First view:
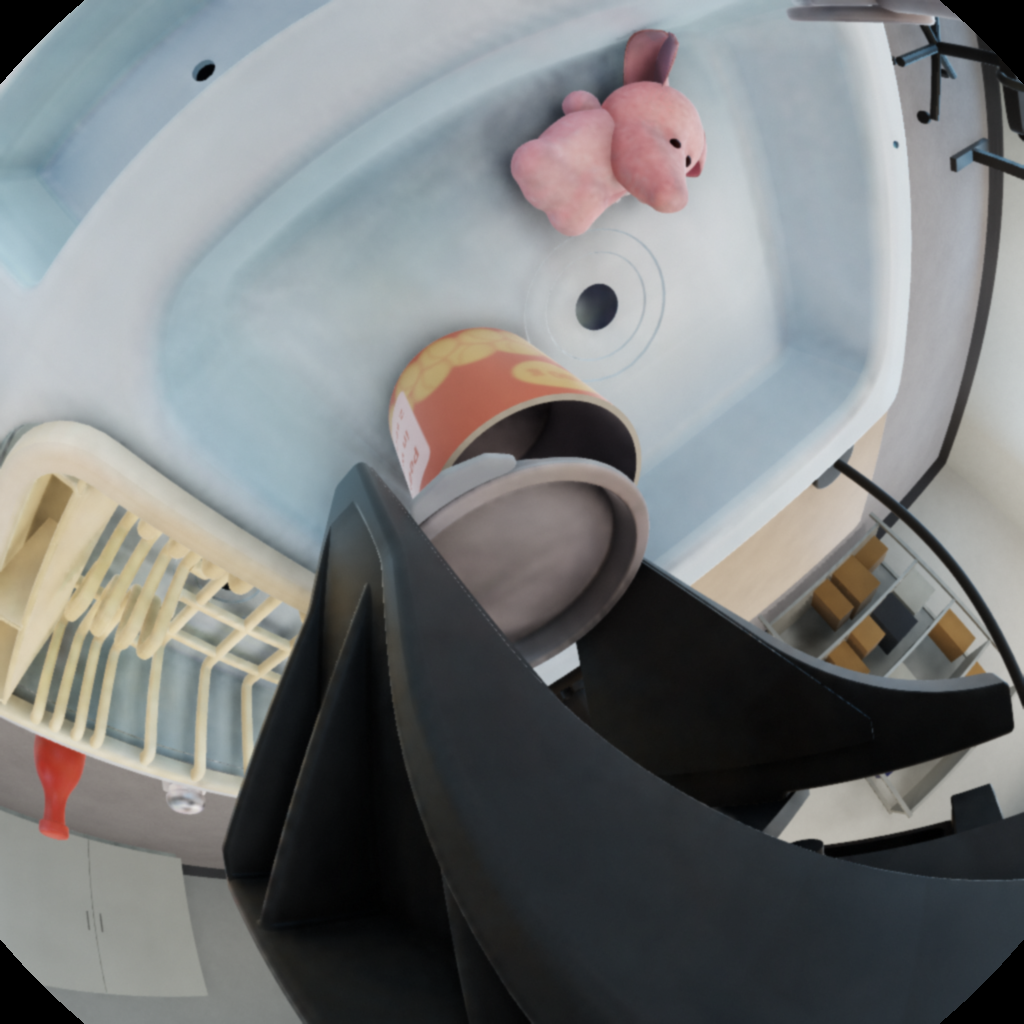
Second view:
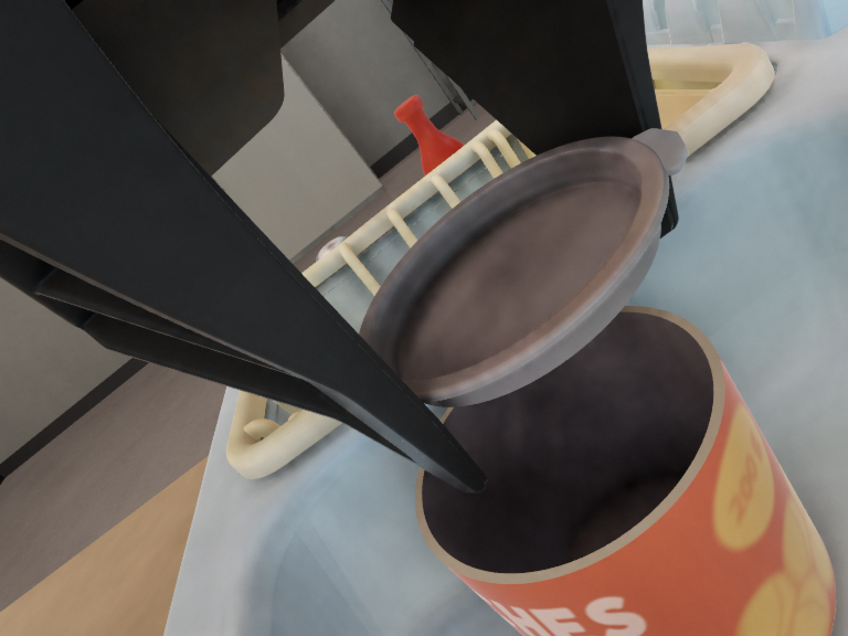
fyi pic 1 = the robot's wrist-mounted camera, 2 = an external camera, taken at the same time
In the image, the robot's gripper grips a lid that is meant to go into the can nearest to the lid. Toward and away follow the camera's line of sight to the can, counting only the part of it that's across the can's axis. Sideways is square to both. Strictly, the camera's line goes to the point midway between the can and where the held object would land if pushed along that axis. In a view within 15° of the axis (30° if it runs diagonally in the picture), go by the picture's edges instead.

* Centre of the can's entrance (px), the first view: (541, 502)

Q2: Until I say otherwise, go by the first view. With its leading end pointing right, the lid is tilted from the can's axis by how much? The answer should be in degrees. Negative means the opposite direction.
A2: -3

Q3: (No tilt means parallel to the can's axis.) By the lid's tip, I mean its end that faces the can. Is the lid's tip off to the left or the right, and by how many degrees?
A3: The left, 3°

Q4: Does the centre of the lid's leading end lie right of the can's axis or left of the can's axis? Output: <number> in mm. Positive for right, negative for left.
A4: -16

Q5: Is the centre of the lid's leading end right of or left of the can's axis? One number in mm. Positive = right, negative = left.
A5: -16
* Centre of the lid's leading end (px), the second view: (515, 286)
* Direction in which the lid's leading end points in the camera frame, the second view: [0.61, 0.67, 0.44]

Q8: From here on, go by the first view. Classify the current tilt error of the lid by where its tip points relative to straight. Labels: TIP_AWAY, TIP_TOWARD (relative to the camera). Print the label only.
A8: TIP_TOWARD

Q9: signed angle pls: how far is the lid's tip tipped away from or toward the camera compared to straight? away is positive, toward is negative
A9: -2°
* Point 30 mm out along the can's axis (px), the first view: (598, 585)
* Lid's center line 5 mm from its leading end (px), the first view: (512, 588)
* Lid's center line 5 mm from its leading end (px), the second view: (500, 267)
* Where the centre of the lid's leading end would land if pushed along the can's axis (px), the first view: (473, 516)
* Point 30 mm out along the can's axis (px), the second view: (459, 309)
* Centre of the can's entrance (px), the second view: (551, 425)

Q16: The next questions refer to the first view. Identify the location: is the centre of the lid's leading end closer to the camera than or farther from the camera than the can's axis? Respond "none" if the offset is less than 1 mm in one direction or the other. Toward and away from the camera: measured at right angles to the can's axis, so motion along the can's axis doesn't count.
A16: Closer

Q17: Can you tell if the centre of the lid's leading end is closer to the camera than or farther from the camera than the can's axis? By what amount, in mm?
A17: 8 mm closer
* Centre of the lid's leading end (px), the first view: (502, 572)
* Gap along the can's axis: 20 mm
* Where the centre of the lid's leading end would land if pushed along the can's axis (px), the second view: (567, 356)
